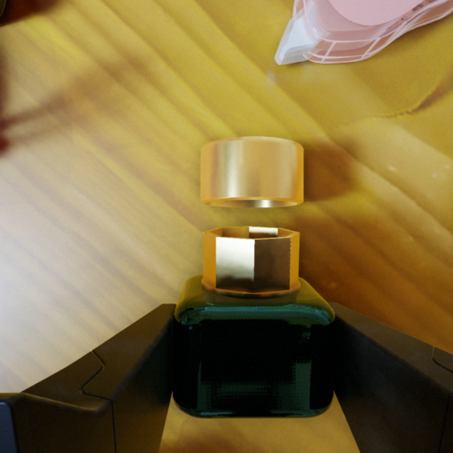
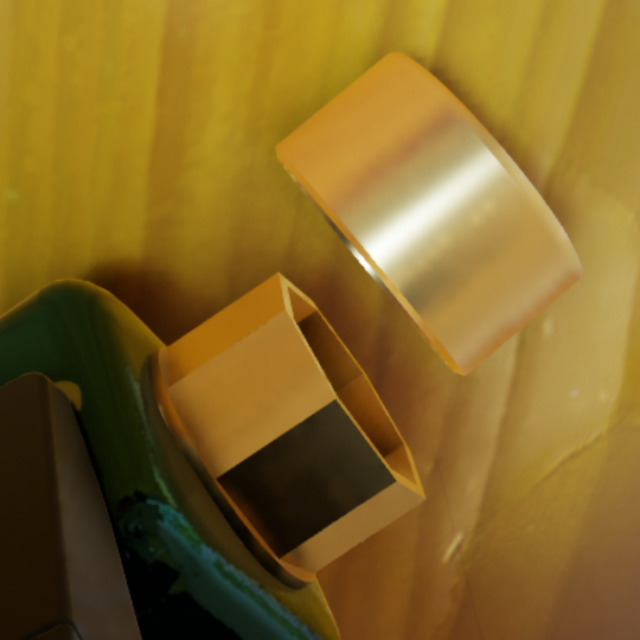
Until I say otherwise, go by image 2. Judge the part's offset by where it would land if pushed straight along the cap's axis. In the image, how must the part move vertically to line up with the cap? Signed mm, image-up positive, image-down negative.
+8 mm
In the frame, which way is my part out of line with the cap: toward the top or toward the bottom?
bottom
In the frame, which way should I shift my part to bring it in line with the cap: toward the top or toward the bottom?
top
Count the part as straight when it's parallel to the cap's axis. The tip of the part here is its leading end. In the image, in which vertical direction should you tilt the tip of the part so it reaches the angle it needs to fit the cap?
Up
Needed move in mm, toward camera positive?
-10 mm
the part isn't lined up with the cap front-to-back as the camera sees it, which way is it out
forward, toward the camera
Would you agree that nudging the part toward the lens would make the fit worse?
Yes
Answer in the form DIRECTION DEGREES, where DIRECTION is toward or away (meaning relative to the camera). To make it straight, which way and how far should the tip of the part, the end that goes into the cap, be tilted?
away 5
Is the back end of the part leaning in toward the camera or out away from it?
away
